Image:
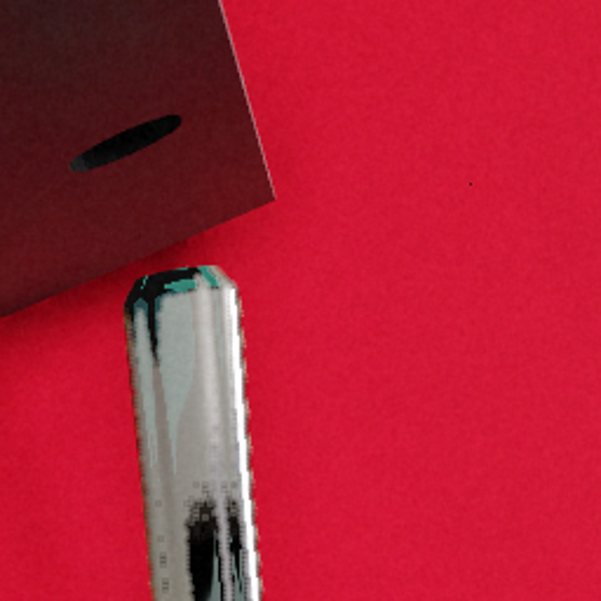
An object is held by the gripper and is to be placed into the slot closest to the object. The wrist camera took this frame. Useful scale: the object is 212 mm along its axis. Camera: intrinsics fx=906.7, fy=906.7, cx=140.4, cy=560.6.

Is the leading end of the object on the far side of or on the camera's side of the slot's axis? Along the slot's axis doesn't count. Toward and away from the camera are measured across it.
Camera's side

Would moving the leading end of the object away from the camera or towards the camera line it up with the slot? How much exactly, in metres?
Away, 0.0061 m

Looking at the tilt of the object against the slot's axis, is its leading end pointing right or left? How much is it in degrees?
Right, 14°

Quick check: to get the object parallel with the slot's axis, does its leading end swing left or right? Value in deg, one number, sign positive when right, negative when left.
-14

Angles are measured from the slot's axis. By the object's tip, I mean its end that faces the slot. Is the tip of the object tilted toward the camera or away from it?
away

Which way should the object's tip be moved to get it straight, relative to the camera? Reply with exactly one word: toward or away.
toward
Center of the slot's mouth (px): [125, 144]
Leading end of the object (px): [178, 275]
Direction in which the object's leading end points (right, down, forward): [-0.07, -0.99, 0.10]
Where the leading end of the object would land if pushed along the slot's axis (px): [122, 112]
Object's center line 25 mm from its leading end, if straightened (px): [270, 542]
